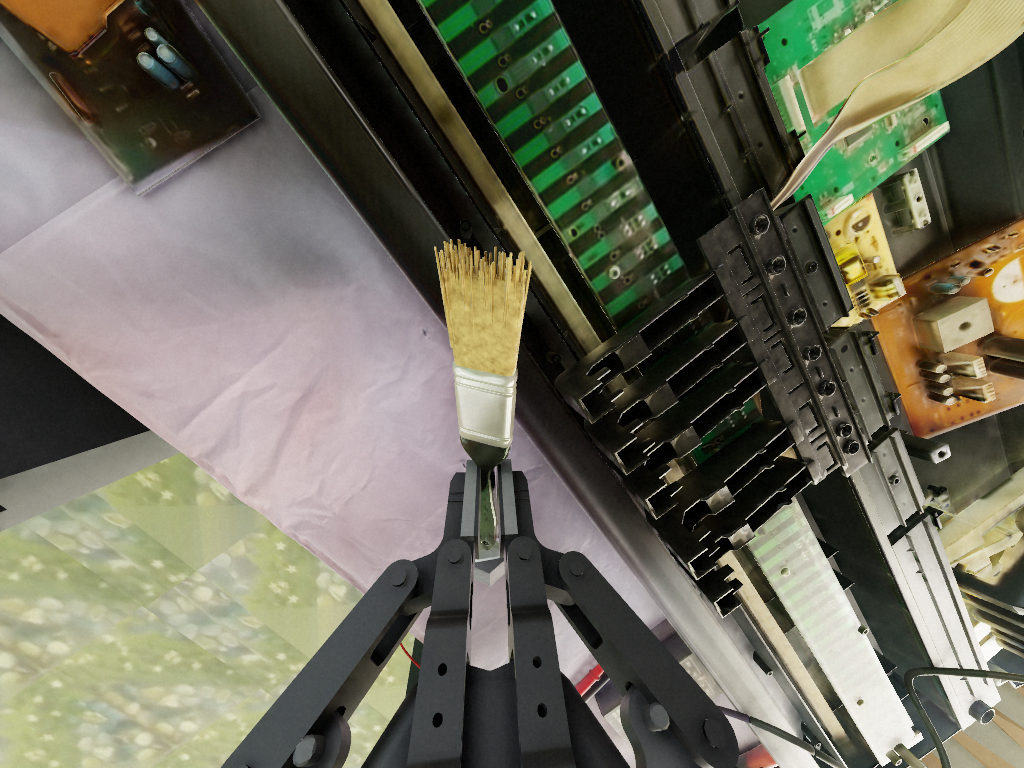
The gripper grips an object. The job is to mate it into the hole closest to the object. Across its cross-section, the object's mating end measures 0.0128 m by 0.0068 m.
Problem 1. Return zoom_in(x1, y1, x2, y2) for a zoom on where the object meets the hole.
zoom_in(440, 480, 540, 580)
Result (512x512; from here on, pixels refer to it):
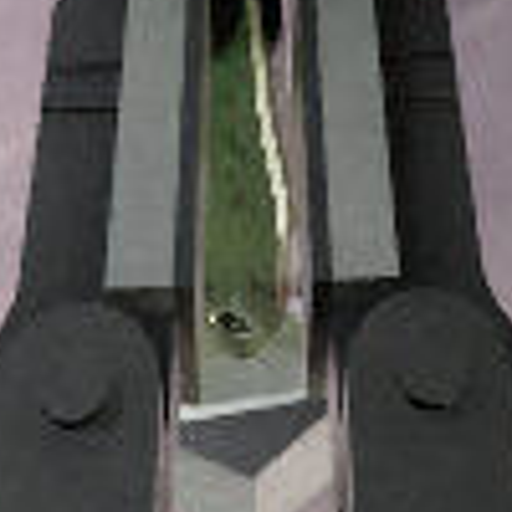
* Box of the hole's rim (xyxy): [174, 305, 309, 411]
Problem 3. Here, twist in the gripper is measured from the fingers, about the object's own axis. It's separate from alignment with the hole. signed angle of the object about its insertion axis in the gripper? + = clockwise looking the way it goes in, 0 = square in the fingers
+20°
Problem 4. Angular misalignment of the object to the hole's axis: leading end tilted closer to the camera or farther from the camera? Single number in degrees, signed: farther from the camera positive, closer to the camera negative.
-1
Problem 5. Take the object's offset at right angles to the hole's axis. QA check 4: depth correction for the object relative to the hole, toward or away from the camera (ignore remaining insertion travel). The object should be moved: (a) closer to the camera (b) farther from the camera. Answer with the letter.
a
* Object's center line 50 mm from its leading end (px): (237, 127)
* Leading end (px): (240, 335)
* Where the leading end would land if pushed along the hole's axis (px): (240, 338)
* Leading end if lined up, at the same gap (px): (241, 354)
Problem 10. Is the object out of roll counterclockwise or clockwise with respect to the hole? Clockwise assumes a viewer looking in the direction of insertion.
Clockwise
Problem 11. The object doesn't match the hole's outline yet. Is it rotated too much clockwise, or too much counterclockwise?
It's rotated too much clockwise.
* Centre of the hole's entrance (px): (241, 357)
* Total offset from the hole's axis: 2 mm
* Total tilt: 1°
